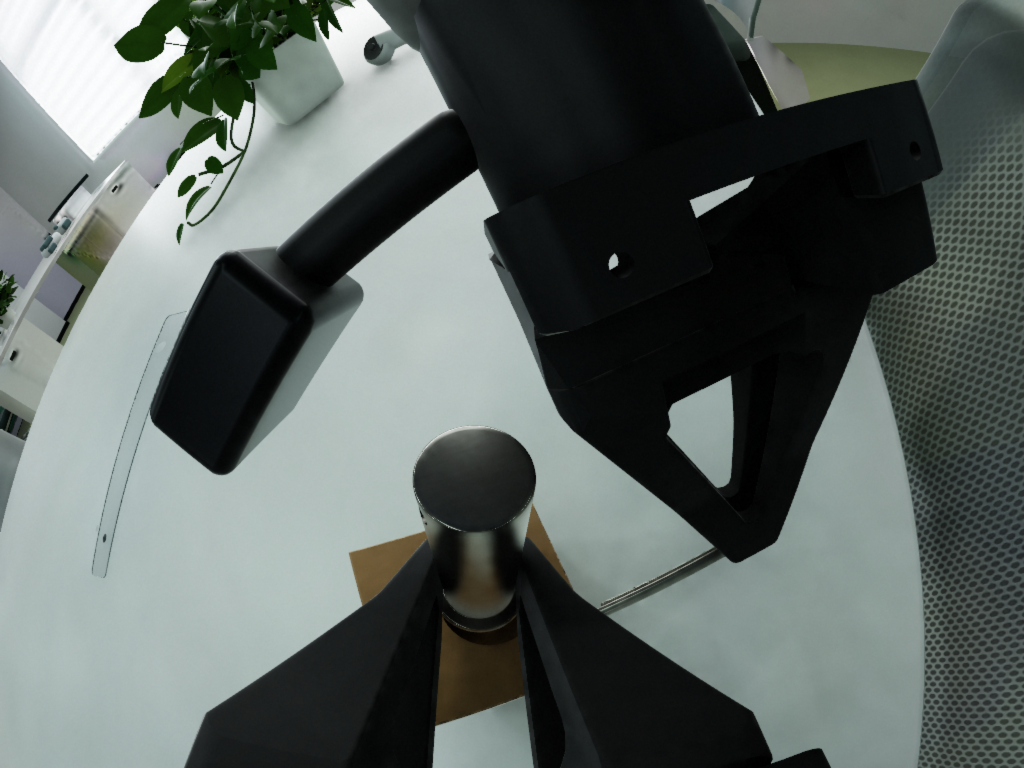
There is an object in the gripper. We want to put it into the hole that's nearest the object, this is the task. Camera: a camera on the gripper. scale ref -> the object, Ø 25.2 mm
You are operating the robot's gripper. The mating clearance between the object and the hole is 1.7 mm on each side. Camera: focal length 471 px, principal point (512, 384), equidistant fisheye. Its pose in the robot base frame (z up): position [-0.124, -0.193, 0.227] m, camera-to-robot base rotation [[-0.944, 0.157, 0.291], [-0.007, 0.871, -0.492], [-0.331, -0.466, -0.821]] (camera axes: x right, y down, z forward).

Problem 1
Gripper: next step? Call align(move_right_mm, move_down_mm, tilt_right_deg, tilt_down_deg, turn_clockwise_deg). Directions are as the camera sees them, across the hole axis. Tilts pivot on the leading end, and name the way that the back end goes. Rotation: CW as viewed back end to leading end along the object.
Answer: align(2.5, 0.4, 0, 0, 0)
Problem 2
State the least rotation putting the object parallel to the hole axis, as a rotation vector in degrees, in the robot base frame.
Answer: [0, 0, 0]
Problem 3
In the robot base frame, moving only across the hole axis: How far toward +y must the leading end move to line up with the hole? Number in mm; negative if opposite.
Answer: 0
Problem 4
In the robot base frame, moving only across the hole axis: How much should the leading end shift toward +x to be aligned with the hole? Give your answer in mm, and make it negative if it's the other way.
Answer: -2
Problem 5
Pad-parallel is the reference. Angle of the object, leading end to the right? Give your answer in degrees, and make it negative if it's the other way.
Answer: 0.0
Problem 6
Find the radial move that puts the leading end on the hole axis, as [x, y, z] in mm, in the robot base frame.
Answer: [-2.4, 0.4, -0.9]
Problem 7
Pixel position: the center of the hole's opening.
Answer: (488, 597)
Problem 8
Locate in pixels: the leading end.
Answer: (479, 588)
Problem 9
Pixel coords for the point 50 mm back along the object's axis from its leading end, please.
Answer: (475, 513)
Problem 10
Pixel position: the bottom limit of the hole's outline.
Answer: (487, 645)
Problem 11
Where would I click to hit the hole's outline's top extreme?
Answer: (489, 551)
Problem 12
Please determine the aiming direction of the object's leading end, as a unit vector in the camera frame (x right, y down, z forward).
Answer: [-0.05, 0.64, 0.76]
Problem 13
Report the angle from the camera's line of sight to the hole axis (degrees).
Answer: 14.2°
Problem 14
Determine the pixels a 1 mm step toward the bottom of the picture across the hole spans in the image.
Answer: 3.3
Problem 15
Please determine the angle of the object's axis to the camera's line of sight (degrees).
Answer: 15.3°
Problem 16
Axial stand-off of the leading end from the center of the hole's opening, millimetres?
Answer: Can't tell exactly from nearly end-on: probably 5 to 20 mm. A look from the side would help.
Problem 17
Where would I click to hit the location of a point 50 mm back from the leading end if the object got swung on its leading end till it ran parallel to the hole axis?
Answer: (476, 513)
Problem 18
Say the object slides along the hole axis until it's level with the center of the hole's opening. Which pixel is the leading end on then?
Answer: (479, 595)
